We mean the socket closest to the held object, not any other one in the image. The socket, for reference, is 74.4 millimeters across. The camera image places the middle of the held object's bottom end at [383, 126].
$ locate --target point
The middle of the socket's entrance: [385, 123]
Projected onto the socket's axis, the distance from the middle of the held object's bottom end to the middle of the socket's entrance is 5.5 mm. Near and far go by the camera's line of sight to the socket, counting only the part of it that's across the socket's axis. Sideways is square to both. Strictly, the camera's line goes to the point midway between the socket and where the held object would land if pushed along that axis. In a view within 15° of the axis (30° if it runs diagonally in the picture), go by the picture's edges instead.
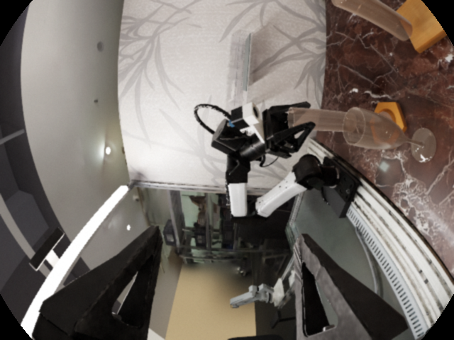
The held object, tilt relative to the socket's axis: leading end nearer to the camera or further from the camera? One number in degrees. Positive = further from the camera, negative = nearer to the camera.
-2
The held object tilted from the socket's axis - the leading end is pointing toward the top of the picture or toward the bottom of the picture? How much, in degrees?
5° up
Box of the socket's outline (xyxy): [375, 108, 396, 139]
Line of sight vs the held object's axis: 44°
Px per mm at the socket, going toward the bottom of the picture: 0.4
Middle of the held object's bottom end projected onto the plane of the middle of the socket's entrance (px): [384, 126]
